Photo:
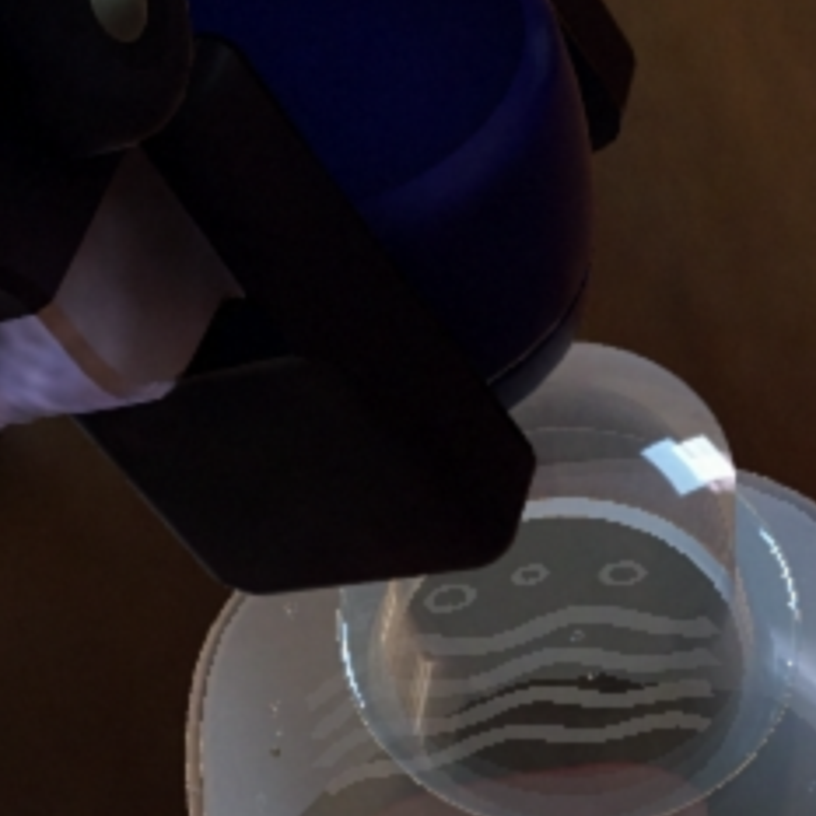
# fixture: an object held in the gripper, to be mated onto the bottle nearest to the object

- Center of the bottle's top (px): [558, 479]
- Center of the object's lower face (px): [375, 299]
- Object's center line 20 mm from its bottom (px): [313, 79]
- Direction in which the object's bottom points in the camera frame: [0.27, 0.62, 0.74]
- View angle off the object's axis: 42.7°
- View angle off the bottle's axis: 32.9°
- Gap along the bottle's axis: 9.9 mm
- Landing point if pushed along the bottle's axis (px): [387, 385]

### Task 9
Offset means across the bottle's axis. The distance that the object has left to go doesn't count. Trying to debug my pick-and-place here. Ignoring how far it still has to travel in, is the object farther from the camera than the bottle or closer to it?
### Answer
Farther

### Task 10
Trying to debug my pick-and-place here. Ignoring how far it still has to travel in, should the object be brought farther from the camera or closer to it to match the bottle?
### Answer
Closer

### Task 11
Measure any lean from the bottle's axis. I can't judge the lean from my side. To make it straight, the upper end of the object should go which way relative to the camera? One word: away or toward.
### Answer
toward

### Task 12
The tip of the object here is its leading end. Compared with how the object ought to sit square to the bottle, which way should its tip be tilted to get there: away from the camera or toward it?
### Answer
Away from the camera

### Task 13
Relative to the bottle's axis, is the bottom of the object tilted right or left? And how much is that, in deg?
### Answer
Right, 5.5°
